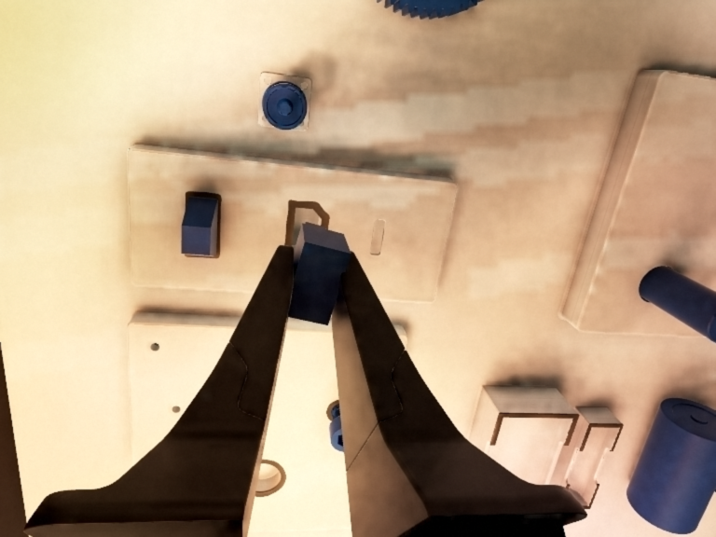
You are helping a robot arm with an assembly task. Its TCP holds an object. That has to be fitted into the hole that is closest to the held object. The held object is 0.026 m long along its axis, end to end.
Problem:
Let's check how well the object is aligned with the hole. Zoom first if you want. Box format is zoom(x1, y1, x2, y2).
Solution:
zoom(220, 160, 380, 320)
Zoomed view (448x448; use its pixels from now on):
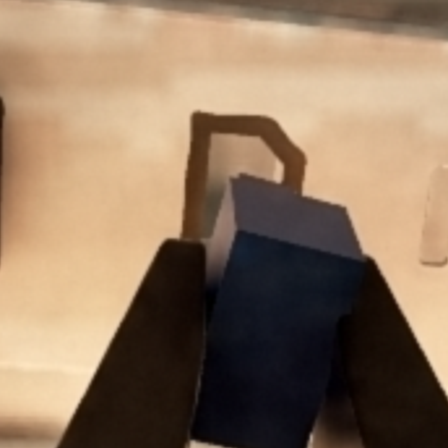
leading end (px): (254, 252)
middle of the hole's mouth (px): (242, 203)
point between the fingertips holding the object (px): (248, 277)
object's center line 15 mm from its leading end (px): (262, 304)
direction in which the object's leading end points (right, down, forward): [-0.14, -0.37, 0.92]
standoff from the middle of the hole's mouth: 34.4 mm
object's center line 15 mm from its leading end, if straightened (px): (263, 304)
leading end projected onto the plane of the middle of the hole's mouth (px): (238, 163)
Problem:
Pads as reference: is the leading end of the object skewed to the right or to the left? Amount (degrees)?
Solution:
0 degrees
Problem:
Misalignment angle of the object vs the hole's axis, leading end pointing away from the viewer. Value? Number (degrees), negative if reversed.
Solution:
0
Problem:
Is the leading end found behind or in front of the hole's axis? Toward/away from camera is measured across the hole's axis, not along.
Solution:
in front
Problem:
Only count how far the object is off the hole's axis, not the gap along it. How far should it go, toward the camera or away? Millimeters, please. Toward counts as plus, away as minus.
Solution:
-5.5 mm
